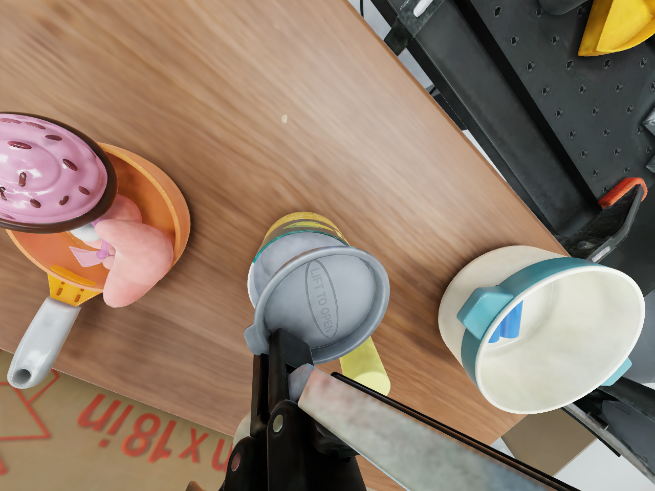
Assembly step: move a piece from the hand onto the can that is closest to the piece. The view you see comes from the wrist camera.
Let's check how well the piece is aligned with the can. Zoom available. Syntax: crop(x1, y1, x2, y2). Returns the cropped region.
crop(190, 150, 430, 390)
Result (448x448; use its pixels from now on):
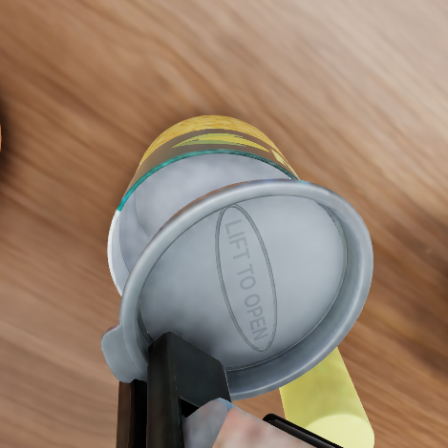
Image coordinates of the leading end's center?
(247, 281)
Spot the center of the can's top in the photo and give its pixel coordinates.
(218, 253)
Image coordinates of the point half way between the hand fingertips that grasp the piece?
(173, 368)
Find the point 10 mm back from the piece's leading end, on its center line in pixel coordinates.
(260, 305)
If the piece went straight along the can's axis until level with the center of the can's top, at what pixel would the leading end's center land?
(242, 252)
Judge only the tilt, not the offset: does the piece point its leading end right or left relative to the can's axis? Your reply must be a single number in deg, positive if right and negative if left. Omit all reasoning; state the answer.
-12
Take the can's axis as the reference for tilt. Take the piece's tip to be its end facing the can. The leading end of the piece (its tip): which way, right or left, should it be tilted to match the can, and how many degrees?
Right, 12°
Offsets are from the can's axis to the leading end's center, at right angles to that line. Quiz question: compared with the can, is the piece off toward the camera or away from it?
Away from it
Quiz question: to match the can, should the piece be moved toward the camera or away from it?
Toward it
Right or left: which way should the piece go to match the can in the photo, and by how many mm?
Left, 7.1 mm
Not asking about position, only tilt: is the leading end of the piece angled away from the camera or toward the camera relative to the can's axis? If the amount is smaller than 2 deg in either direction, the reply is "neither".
toward
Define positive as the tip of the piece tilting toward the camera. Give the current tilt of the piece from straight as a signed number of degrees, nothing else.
6
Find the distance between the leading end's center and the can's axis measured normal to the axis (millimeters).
7.2
